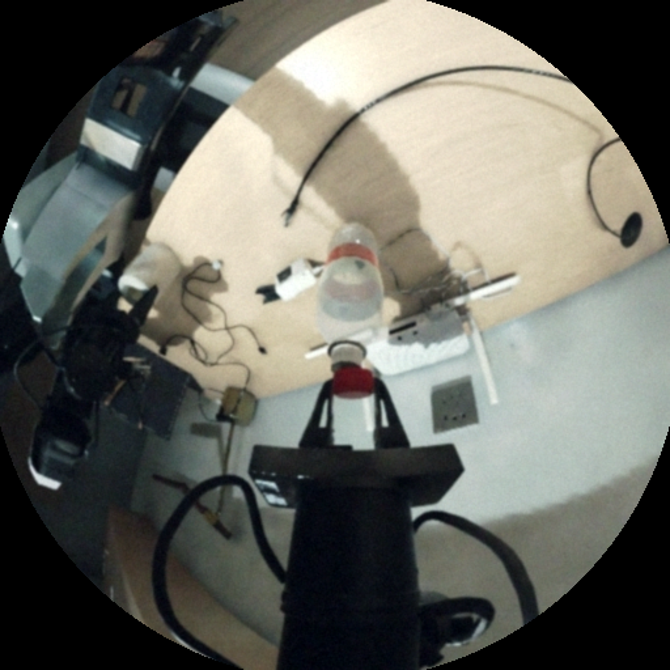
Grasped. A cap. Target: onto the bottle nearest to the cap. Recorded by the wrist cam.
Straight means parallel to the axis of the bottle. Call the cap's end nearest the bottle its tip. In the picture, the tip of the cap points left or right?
left
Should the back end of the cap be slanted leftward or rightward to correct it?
It should be slanted leftward.
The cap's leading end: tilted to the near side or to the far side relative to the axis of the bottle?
Near side
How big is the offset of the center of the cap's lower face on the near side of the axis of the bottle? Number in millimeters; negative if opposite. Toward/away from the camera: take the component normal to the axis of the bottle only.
2.2
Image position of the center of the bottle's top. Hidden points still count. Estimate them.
(346,369)
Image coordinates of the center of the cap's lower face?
(353,374)
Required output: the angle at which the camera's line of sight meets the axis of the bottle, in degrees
59
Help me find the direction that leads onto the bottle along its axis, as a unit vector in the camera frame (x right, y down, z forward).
[0.08, -0.78, 0.62]
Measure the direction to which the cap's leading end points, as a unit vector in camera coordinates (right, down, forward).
[0.00, -0.89, 0.46]
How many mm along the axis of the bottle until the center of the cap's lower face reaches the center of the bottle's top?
5.1 mm
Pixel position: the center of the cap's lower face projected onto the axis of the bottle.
(345,375)
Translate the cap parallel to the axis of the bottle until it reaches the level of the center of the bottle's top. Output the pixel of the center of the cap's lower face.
(353,368)
